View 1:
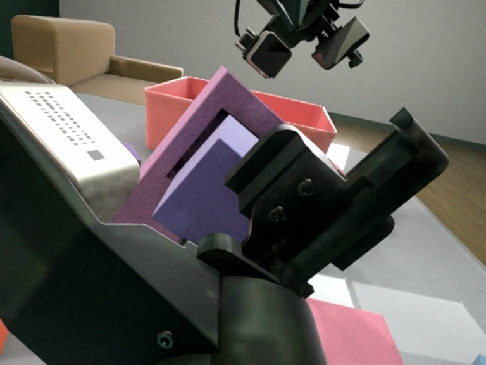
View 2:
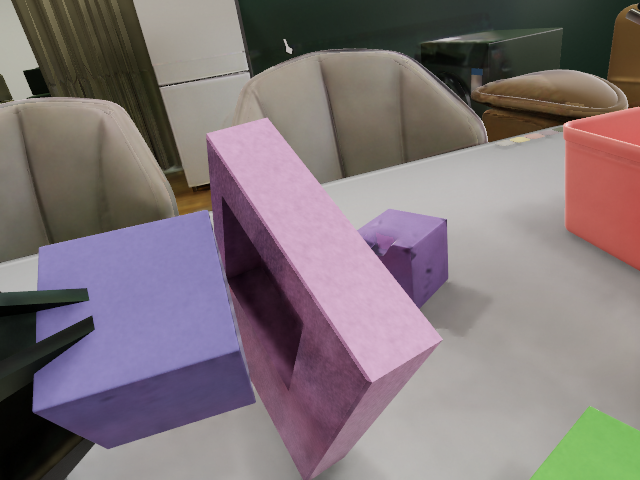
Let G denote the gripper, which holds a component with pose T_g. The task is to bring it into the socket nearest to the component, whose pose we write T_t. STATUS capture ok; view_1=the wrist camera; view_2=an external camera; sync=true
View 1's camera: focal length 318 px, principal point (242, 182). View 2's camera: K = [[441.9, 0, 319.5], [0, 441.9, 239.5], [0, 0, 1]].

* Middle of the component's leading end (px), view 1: (234, 173)
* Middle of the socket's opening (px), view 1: (228, 167)
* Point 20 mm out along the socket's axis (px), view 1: (233, 179)
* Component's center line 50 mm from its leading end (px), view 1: (227, 205)
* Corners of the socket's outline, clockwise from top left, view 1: (223, 105), (287, 159), (232, 219), (165, 176)
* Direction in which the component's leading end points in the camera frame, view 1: [0.06, -0.38, 0.92]
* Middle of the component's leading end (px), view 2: (233, 309)
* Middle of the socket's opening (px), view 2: (256, 297)
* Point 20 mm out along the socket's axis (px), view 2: (211, 317)
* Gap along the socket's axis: 0.0115 m
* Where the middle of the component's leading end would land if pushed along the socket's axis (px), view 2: (258, 297)
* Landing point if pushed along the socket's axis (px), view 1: (232, 166)
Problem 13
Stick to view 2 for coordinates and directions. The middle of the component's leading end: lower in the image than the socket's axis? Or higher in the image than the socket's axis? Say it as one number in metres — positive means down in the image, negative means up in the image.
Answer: 0.0005
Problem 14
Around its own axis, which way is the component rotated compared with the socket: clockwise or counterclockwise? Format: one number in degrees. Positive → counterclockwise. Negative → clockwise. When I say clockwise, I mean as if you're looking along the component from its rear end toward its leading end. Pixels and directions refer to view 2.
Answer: 0
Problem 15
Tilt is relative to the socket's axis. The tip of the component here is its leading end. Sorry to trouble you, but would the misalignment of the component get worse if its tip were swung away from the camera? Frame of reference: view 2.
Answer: No
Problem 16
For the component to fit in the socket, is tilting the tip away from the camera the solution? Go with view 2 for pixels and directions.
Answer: Yes
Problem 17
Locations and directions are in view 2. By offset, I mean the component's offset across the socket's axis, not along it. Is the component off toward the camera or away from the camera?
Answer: toward the camera
